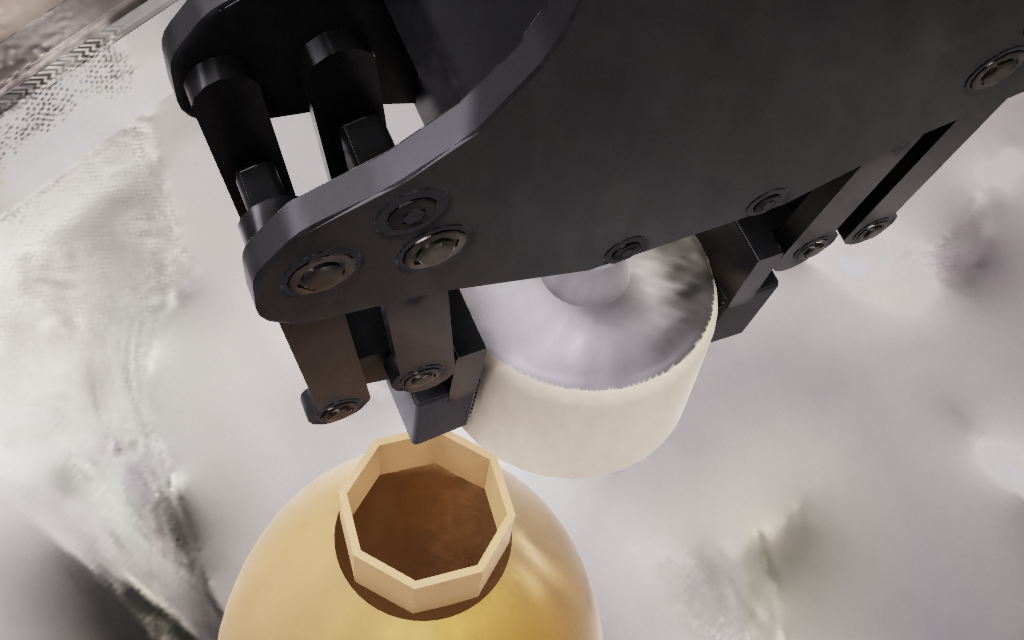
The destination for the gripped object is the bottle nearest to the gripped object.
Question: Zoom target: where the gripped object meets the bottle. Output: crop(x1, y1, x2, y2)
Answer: crop(260, 30, 870, 640)
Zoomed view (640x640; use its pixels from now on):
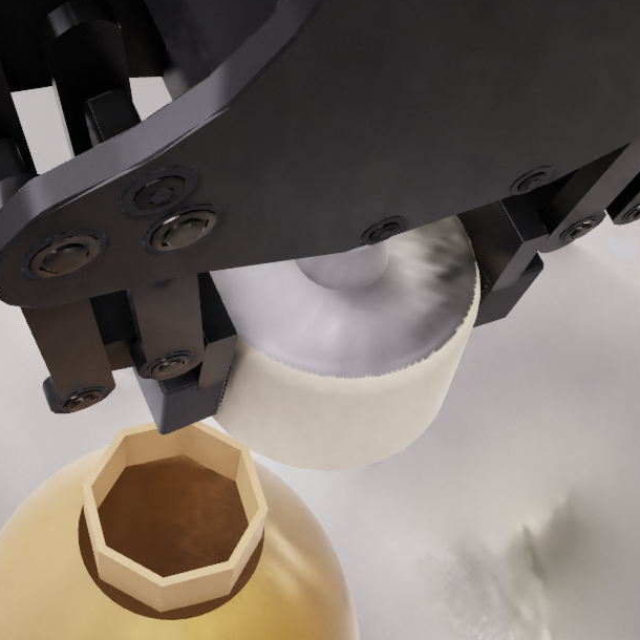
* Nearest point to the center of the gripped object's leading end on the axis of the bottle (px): (184, 368)
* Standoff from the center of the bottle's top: 44 mm
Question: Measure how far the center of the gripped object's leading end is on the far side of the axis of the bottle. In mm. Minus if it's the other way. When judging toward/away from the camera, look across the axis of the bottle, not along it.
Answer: 6
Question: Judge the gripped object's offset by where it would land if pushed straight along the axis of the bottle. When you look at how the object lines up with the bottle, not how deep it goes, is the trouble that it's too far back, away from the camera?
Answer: Yes
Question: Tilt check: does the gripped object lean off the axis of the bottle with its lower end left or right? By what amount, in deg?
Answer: 1° right
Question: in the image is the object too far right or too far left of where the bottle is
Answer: too far right
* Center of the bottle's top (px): (175, 496)
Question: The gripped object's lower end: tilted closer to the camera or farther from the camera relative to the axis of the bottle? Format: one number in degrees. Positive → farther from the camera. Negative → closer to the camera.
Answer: -1
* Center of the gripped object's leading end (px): (318, 356)
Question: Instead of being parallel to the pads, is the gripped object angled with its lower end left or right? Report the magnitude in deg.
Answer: 1° left
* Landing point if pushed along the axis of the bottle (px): (285, 485)
